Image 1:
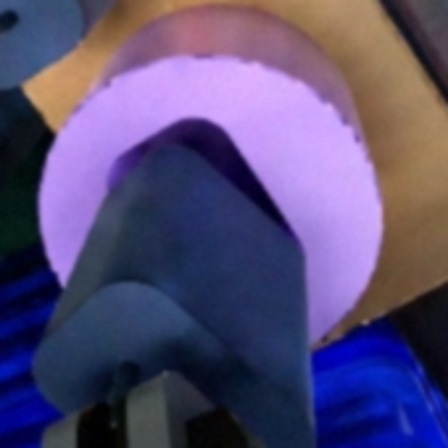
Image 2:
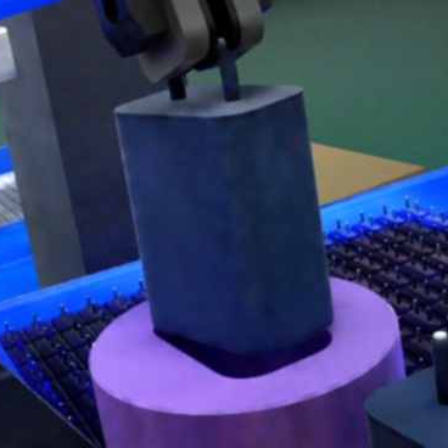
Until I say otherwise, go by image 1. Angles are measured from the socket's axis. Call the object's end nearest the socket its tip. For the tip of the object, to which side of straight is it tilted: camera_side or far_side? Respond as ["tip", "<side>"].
["tip", "camera_side"]

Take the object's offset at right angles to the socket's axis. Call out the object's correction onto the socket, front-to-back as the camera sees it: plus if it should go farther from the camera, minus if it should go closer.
-2.7 mm

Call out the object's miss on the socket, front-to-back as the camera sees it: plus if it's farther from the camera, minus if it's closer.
+2.7 mm

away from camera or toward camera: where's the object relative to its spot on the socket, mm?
away from camera, 2.7 mm

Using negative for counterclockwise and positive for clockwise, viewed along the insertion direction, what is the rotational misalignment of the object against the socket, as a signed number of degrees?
-13.8°

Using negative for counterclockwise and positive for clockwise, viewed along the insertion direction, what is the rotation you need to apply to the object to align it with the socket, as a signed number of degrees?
+13.8°

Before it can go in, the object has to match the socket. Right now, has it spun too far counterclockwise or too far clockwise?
counterclockwise
